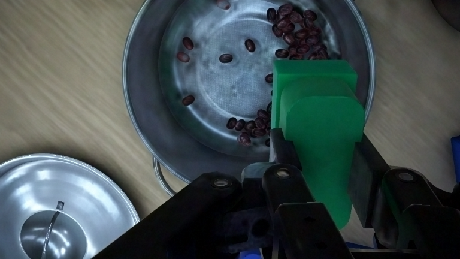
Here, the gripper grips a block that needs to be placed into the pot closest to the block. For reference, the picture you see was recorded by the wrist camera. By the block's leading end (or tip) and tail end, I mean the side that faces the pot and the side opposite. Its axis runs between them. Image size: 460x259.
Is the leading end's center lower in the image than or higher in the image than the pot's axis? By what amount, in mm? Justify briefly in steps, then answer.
Leading end at [304, 126], pot at [246, 82]
Gap along the axis ≈ 10.6 mm
Pushed straight in, it lands at [302, 121]
Its miss has a component of 38.1 px toward the bottom of the picture
Scale that way ≈ 2.05 px/mm
Offset = 38.1 / 2.05 = 18.6 mm
Final answer: Lower, 18.6 mm
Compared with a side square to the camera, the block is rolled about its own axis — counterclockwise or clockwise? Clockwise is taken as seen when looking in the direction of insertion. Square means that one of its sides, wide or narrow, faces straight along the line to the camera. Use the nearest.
Clockwise
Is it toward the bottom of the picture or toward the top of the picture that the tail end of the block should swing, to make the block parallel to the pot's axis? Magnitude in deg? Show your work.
Leading end at [304, 126]
30 mm back along its center line: [316, 159]
If it were straight, that would be at [313, 144]
The difference has a component of 14.6 px toward the bottom of the picture
At about 2.44 px/mm, that's 14.6 / 2.44 = 6.0 mm
Its tail end leans asin(6.0 / 30) = 12° that way, so its leading end points toward the top of the picture
Final answer: Up, 12°
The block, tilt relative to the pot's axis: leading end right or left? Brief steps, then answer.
Leading end at [304, 126]
30 mm back along its center line: [316, 159]
If it were straight, that would be at [313, 144]
The difference has a component of 4.0 px right
At about 2.57 px/mm, that's 4.0 / 2.57 = 1.6 mm
Its tail end leans asin(1.6 / 30) = 3° that way, so its leading end points left
Final answer: Left
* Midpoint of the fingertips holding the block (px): [314, 150]
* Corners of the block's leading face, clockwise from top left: [273, 59], [347, 59], [331, 184], [268, 184]
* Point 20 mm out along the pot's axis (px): [245, 88]
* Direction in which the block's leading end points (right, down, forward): [0.01, -0.44, 0.90]
